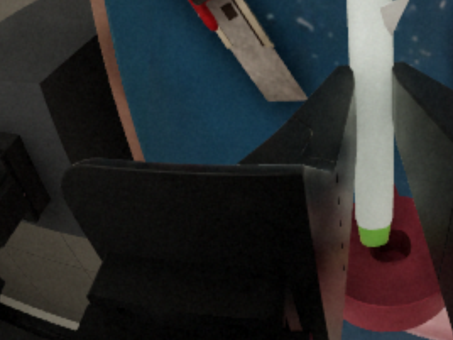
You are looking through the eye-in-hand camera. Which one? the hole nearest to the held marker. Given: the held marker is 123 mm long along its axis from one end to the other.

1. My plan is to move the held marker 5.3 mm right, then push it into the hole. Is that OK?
Not yet. Swing the held marker's rear end 8° towards the camera, pivoting on its leading end. Then make that move, and guide it straight in.
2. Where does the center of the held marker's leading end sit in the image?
(374, 238)
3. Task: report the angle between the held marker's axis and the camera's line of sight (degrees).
45°
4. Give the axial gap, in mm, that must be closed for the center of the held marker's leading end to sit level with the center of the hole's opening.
4.2 mm
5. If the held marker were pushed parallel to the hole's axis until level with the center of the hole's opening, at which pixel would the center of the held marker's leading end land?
(374, 246)
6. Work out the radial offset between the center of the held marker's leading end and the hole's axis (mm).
5.3 mm
